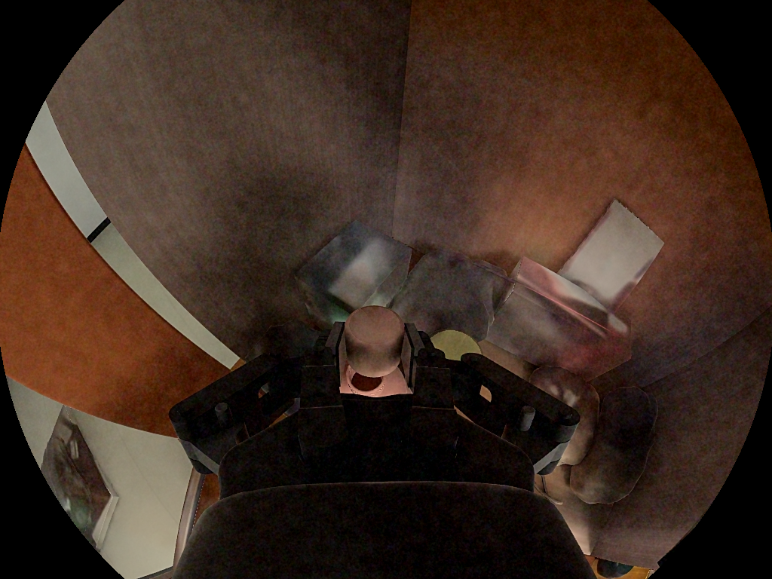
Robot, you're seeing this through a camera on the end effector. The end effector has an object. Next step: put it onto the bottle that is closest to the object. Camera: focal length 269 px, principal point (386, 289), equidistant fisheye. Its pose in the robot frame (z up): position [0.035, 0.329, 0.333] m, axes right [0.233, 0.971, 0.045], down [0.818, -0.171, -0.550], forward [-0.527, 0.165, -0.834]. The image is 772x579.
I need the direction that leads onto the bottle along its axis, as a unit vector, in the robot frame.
[0.00, 0.00, -1.00]
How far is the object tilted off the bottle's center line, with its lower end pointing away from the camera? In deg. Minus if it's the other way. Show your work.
Lower end at (373, 354)
20 mm back along its center line: (374, 333)
If it were straight, that would be at (373, 342)
The difference has a component of 9.5 px farther from the camera
At about 1.64 px/mm, that's 9.5 / 1.64 = 5.8 mm
Its back end leans asin(5.8 / 20) = 17° that way, so its lower end points closer to the camera
=> -17
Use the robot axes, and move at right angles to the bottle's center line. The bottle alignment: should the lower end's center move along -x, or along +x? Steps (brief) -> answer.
Move right ≈ -5.6 mm, along [0.17, 0.98, 0.00]
Move farther from the camera ≈ -2.6 mm, along [-0.98, 0.17, 0.00]
x: -5.6 × 0.17 + -2.6 × -0.98 = 1.6 mm
=> +x
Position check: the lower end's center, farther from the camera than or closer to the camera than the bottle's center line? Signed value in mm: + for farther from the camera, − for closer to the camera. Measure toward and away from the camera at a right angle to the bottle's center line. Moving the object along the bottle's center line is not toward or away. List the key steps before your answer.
Lower end at (373, 354), bottle at (365, 374)
Gap along the axis ≈ 37.3 mm
Pushed straight on, it lands at (373, 370)
Its miss has a component of 3.3 px farther from the camera
Scale that way ≈ 1.28 px/mm
Offset = 3.3 / 1.28 = 2.6 mm
=> 2.6
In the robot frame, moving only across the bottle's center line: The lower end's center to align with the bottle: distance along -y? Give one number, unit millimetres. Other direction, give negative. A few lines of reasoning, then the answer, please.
Move right ≈ -5.6 mm, along [0.17, 0.98, 0.00]
Move farther from the camera ≈ -2.6 mm, along [-0.98, 0.17, 0.00]
y: -5.6 × 0.98 + -2.6 × 0.17 = -5.9 mm
=> 5.9
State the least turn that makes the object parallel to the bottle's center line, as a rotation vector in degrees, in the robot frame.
[5, 16, 0]
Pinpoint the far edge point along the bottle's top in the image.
(365, 355)
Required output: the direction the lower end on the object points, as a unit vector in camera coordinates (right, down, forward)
[-0.06, 0.77, 0.64]
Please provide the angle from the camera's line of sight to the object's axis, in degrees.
36 degrees
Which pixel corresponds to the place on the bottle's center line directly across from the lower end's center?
(364, 358)
